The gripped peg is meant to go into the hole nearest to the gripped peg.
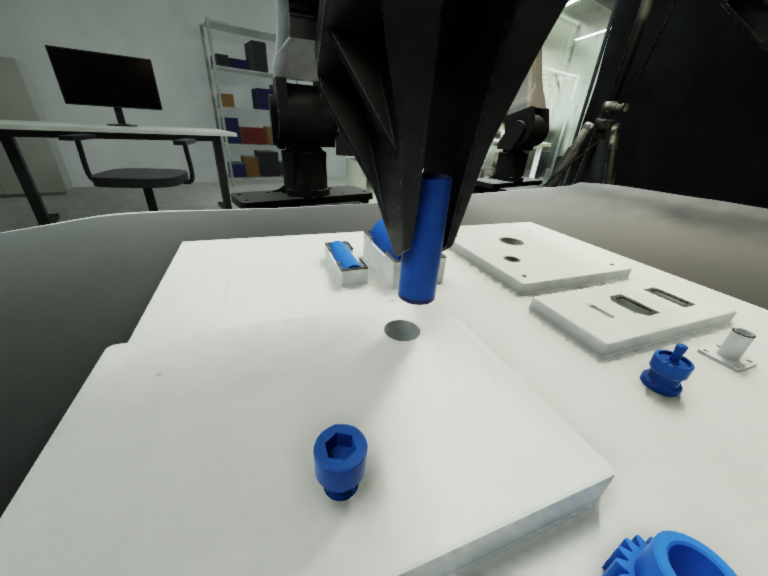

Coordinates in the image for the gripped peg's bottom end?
(416, 296)

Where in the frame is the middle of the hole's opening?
(402, 329)

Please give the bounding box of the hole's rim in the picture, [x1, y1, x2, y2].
[384, 319, 420, 340]

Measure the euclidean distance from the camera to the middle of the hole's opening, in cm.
14.7 cm

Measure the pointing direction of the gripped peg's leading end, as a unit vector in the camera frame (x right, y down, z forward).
[-0.06, 0.89, 0.46]

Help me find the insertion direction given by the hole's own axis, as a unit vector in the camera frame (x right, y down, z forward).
[-0.06, 0.89, 0.46]

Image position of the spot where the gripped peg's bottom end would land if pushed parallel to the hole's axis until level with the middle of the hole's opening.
(412, 331)

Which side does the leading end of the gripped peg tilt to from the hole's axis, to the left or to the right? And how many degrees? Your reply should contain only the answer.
0°

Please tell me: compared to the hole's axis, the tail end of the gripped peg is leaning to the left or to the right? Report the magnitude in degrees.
0°

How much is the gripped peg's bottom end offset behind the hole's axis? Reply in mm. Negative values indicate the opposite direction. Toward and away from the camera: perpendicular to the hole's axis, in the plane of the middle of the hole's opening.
-0.3
